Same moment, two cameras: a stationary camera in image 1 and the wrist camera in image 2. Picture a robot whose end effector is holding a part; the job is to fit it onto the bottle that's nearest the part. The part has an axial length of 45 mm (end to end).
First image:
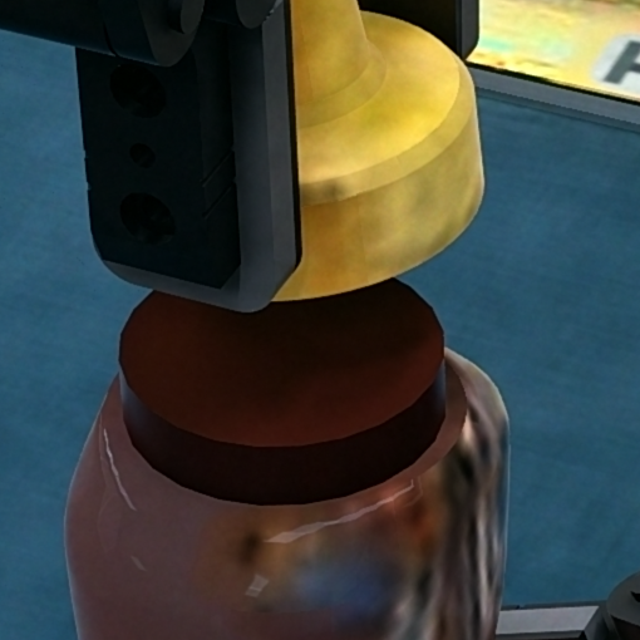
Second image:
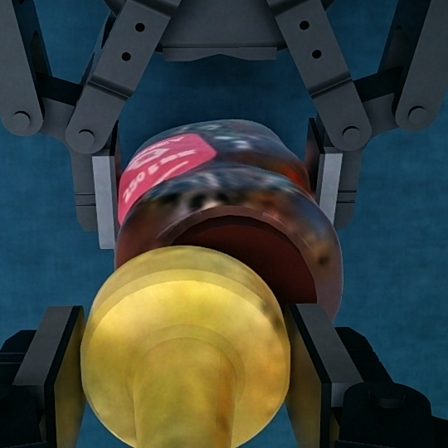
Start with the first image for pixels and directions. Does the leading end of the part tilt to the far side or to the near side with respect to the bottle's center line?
Near side
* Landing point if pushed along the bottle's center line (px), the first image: [301, 282]
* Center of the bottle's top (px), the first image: [280, 344]
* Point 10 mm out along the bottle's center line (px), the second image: [239, 320]
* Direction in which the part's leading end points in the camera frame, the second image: [0.02, -0.26, 0.96]
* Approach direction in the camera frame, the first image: [0.04, 0.78, 0.62]
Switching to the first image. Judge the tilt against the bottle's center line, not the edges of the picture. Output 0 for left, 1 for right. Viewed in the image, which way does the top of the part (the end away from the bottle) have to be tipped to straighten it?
1
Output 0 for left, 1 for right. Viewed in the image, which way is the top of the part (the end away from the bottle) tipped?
0
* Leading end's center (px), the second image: [184, 336]
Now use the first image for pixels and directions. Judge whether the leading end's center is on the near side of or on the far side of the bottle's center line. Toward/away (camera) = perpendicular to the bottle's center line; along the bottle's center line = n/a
Far side
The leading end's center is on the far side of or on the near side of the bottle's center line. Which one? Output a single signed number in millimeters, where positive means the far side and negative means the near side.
11.7
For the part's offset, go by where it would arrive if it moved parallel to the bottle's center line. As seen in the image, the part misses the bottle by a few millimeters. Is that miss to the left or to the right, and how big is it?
To the right, 2.7 mm
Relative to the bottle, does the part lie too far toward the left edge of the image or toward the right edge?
It lies too far toward the right edge.
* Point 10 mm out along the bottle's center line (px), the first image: [277, 272]
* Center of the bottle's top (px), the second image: [235, 304]
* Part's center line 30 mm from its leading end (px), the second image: [185, 416]
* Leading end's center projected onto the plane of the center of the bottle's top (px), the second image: [183, 317]
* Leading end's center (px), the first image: [298, 203]
